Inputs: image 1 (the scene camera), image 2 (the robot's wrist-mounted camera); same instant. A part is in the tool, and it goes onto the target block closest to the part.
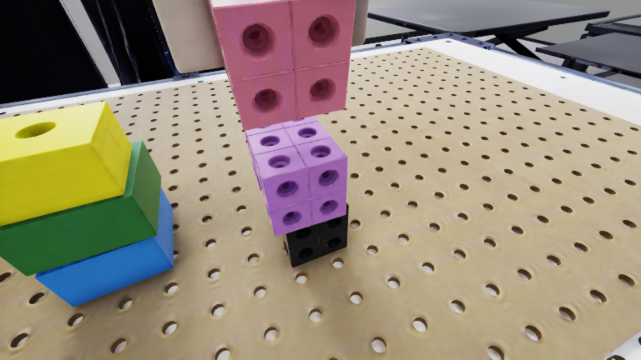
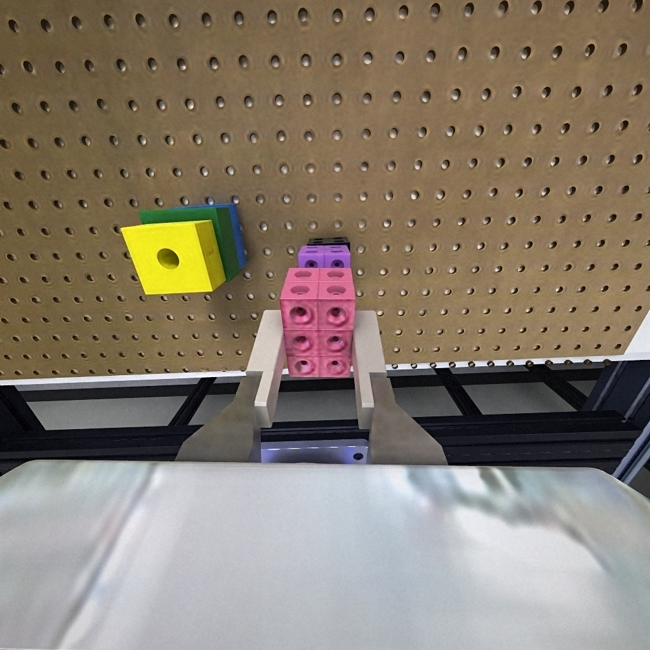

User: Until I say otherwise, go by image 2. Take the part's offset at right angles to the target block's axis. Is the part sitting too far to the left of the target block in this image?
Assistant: Yes
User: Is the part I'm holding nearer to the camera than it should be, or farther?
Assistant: It's farther than it should be.
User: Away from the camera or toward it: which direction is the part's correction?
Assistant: Toward the camera.
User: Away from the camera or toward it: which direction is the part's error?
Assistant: Away from the camera.
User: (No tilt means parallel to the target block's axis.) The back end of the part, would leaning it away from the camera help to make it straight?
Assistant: No
